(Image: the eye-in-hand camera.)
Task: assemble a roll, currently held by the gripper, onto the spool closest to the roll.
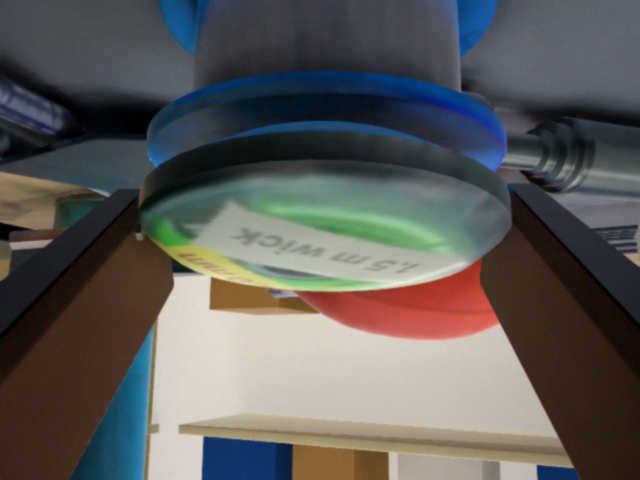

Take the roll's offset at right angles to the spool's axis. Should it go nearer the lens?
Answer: No

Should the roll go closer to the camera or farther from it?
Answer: Farther

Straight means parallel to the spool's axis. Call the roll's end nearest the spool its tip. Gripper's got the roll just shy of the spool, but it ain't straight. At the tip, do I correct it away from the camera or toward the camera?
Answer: Toward
